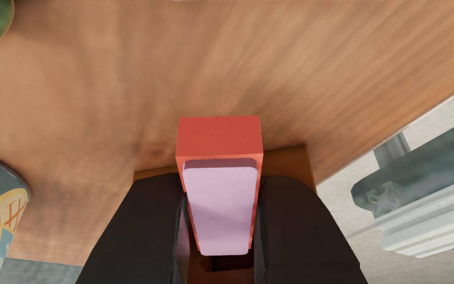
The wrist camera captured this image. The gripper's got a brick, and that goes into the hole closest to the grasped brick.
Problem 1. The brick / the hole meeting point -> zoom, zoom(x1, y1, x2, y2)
zoom(90, 44, 330, 284)
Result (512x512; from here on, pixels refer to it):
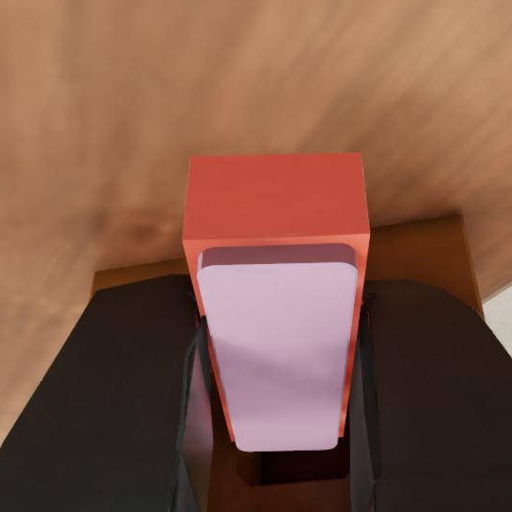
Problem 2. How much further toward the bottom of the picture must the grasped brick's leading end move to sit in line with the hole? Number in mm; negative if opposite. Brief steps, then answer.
Leading end at (286,413), hole at (293,435)
Gap along the axis ≈ 3.1 mm
Pushed straight in, it lands at (292,420)
Its miss has a component of 15.3 px toward the top of the picture
Scale that way ≈ 6.9 px/mm
Offset = 15.3 / 6.9 = 2.2 mm
So: 2.2
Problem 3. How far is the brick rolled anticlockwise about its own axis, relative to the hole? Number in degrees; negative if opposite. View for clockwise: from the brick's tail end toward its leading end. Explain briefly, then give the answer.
Across its leading end, its midline runs from (232,414) to (341,411)
Matched to the hole, that would run from (232,414) to (341,411)
So it's rolled about 0°
So: 0
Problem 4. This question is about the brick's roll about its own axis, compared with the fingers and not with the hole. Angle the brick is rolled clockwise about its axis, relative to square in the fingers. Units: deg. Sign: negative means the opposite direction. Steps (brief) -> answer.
Across its leading end, its midline runs from (232,414) to (341,411)
Square in the fingers, that would run from (232,413) to (341,412)
So it's rolled about 1° anticlockwise
So: -1
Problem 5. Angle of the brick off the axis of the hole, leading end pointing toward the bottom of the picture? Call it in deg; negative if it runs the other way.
1
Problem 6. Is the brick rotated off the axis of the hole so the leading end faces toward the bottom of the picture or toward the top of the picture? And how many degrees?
Down, 1°
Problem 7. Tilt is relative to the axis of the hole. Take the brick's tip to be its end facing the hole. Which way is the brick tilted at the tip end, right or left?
Left
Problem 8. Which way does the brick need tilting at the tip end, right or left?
Right
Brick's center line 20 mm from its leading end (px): (283,349)
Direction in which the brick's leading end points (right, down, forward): [0.01, 0.62, 0.79]
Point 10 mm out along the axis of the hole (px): (274,411)
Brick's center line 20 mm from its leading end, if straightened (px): (244,354)
